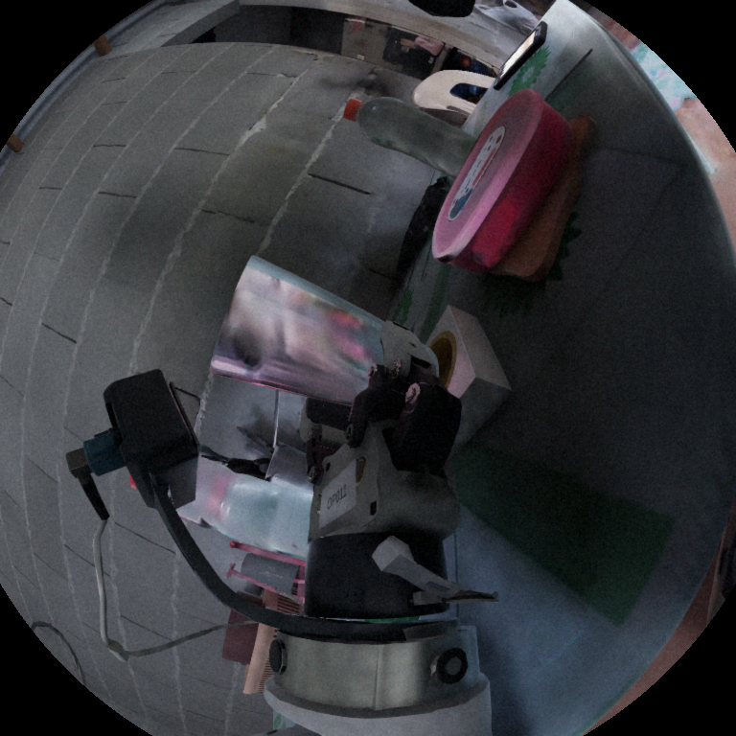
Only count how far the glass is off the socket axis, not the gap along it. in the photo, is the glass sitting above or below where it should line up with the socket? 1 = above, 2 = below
2
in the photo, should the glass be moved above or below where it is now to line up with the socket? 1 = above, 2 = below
1
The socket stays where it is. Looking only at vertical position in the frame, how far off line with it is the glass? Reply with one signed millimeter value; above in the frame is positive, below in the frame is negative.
-9.1 mm
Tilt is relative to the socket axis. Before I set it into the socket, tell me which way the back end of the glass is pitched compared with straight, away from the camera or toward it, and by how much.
Toward the camera by 17°
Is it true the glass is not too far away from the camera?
Yes
